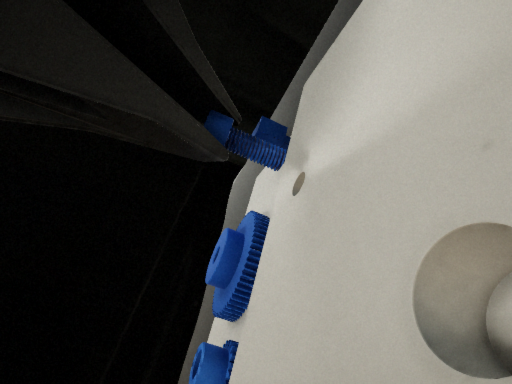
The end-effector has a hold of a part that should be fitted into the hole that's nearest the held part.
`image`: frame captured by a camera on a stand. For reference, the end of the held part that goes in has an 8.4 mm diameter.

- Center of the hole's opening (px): (298, 183)
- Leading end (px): (281, 160)
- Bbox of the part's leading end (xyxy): [276, 149, 286, 171]
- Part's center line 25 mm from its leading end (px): (212, 132)
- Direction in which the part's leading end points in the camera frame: [0.92, 0.35, 0.19]
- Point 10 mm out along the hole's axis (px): (272, 172)
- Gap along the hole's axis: 9 mm
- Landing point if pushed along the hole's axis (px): (304, 170)
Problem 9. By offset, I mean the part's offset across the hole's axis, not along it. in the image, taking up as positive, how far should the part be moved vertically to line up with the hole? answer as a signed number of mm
-5 mm
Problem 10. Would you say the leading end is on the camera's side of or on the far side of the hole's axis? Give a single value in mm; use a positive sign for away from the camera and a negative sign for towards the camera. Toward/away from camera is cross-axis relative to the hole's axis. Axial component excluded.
0
